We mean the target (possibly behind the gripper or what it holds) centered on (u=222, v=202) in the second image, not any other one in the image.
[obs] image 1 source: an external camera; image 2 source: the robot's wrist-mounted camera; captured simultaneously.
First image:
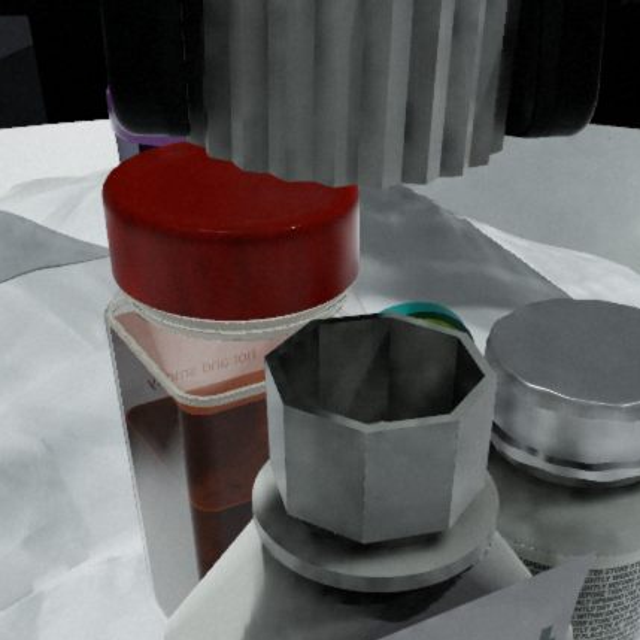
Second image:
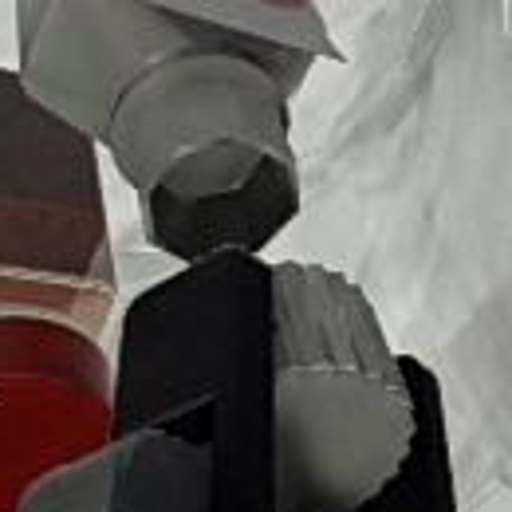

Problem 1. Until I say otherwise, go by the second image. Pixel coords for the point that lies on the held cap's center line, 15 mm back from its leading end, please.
(289, 434)
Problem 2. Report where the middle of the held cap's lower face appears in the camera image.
(264, 348)
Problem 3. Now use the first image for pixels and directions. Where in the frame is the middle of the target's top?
(381, 367)
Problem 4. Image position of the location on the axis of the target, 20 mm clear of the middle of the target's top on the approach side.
(387, 198)
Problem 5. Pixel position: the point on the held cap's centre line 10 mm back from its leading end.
(346, 13)
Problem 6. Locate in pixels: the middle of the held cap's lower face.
(342, 123)
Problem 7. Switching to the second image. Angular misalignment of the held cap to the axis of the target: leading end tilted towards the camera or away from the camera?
away
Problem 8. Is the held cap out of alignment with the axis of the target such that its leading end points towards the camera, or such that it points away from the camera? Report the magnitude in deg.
away, 2°
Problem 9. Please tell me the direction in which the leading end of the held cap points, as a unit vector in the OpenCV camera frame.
[-0.24, -0.50, 0.83]
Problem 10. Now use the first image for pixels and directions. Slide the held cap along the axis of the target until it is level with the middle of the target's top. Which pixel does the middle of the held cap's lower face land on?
(340, 356)
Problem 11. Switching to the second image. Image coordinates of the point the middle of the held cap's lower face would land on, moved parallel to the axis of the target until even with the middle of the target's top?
(227, 225)
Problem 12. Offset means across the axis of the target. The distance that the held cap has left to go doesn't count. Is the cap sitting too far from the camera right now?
Yes
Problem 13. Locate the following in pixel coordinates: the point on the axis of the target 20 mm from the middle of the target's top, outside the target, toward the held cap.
(248, 290)
